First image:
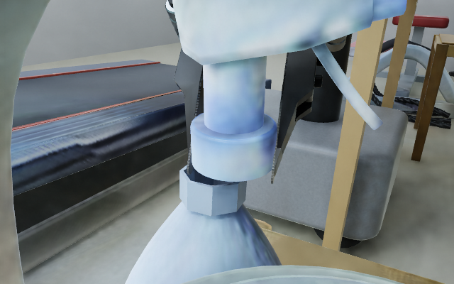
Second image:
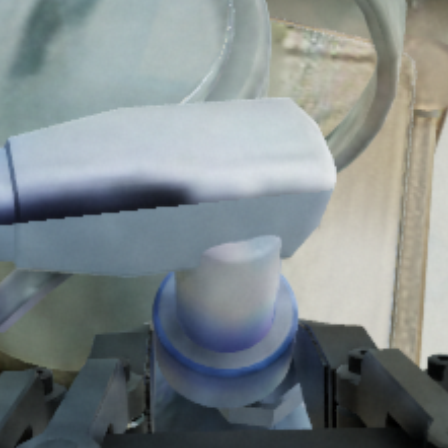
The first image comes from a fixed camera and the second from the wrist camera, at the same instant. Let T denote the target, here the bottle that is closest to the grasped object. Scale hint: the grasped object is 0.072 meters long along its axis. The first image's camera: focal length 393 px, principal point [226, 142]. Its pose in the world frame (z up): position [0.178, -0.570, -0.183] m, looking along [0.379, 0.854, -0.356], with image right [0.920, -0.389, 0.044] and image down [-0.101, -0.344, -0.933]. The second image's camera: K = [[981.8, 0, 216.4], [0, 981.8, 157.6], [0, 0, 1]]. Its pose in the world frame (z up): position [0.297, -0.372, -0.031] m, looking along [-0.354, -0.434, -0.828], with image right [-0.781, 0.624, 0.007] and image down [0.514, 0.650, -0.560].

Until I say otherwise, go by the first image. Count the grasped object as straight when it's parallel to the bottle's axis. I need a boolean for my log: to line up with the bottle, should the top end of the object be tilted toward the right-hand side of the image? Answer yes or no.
yes
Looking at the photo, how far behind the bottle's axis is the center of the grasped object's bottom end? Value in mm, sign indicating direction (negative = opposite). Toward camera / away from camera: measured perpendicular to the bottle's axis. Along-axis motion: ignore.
-2
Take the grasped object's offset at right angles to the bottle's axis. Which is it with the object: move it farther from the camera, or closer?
Move it farther from the camera, 2 mm.
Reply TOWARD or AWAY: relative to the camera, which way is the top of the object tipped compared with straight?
TOWARD
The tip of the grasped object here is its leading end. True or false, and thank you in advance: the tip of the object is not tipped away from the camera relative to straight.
False
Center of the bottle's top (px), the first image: [213, 171]
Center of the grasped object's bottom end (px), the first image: [233, 159]
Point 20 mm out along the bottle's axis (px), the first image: [215, 124]
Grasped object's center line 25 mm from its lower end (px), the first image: [234, 99]
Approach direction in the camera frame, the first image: [-0.04, 0.93, 0.36]
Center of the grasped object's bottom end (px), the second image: [223, 343]
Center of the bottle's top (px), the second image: [257, 356]
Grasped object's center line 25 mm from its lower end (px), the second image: [226, 286]
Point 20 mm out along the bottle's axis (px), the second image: [260, 320]
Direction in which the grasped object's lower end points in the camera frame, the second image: [-0.02, 0.63, 0.77]
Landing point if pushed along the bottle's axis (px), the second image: [223, 354]
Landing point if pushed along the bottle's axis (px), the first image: [232, 175]
